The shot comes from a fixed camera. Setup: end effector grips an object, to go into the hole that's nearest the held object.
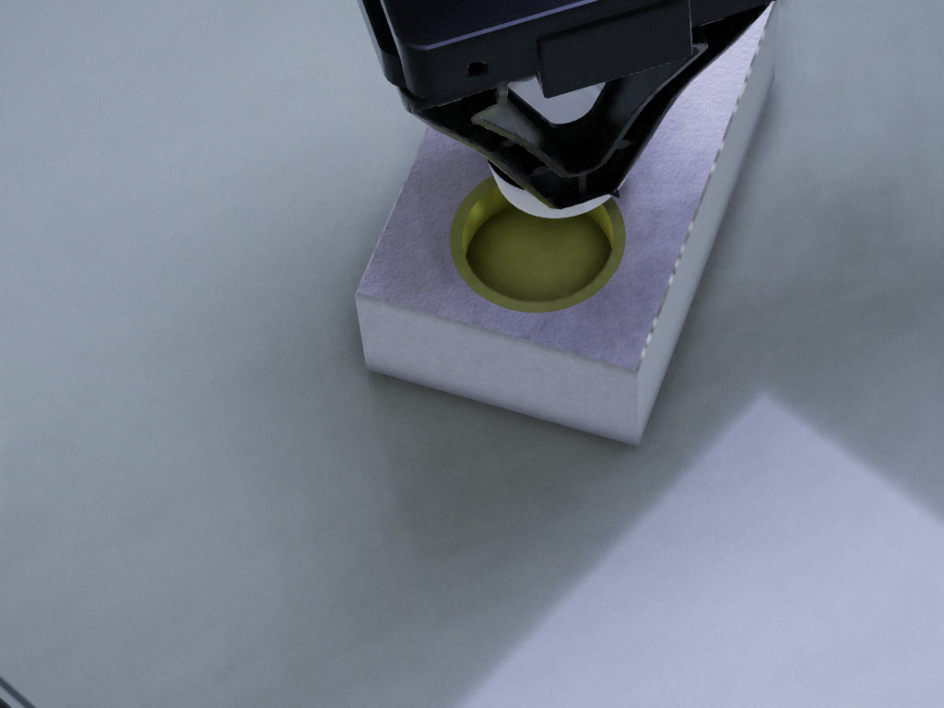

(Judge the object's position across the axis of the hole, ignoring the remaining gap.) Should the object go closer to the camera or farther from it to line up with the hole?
Closer

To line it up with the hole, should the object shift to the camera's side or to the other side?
the camera's side

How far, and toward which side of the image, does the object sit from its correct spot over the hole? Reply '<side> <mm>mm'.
right 5.8mm

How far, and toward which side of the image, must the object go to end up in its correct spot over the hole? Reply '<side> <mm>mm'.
left 5.8mm

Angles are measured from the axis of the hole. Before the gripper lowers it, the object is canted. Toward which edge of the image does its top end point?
Left

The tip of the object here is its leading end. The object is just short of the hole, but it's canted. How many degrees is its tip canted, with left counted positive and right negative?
-11°
